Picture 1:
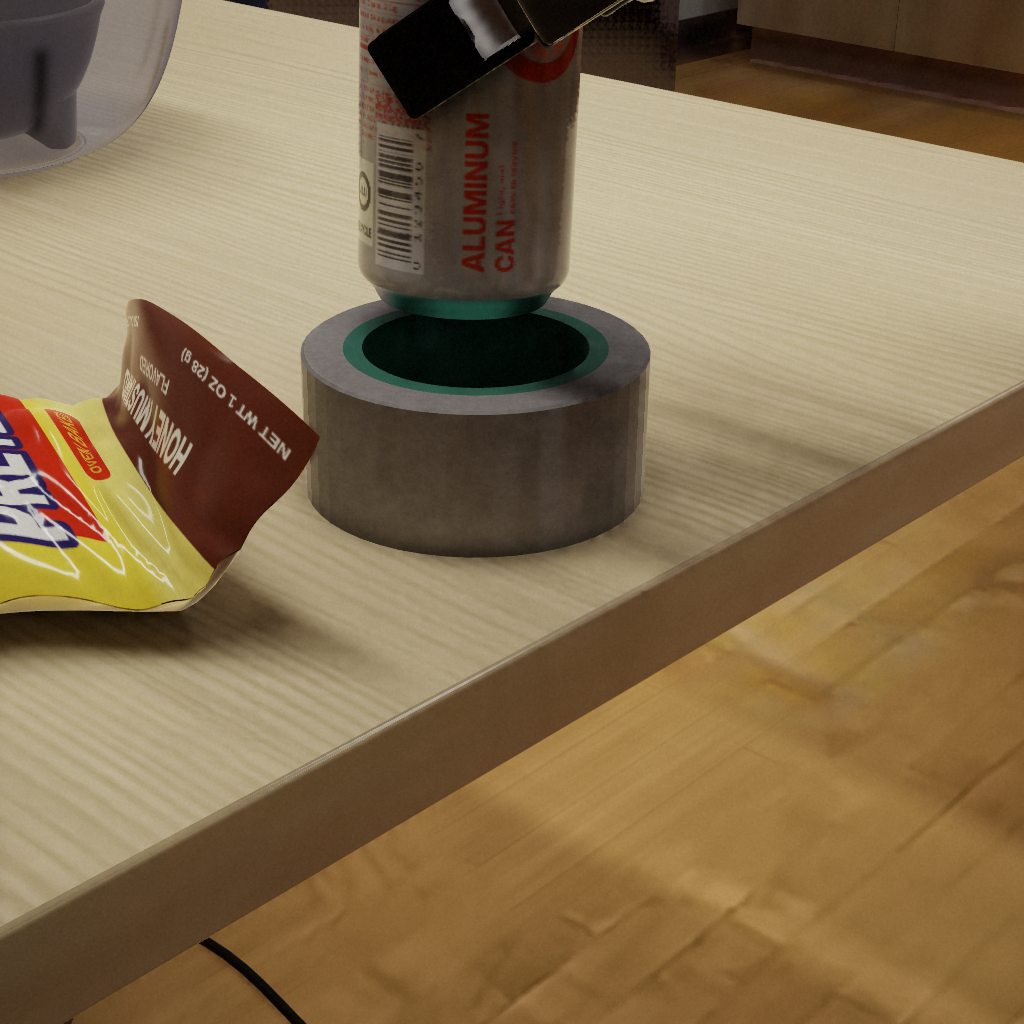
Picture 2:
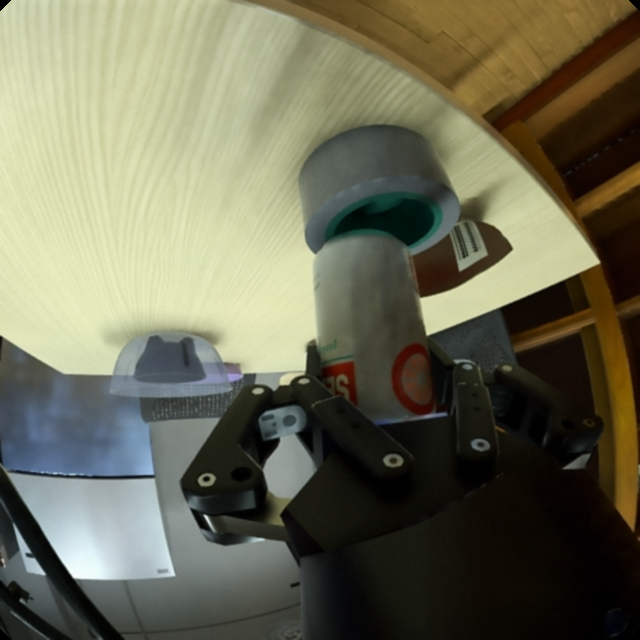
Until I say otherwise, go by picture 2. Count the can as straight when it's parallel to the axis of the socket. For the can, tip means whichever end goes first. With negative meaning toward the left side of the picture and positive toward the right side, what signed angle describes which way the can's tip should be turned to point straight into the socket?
-3°
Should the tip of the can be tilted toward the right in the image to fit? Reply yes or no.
no
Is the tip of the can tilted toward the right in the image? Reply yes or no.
yes
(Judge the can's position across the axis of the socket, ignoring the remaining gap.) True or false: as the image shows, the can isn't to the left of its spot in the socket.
False
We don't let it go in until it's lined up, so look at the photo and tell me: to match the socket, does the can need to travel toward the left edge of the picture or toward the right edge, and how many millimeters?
Toward the right edge, 17 mm
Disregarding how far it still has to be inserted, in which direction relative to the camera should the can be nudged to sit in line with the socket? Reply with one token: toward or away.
toward
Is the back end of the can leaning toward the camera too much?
Yes
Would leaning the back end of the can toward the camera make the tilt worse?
Yes
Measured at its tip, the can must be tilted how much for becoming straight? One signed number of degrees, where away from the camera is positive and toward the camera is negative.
-2°
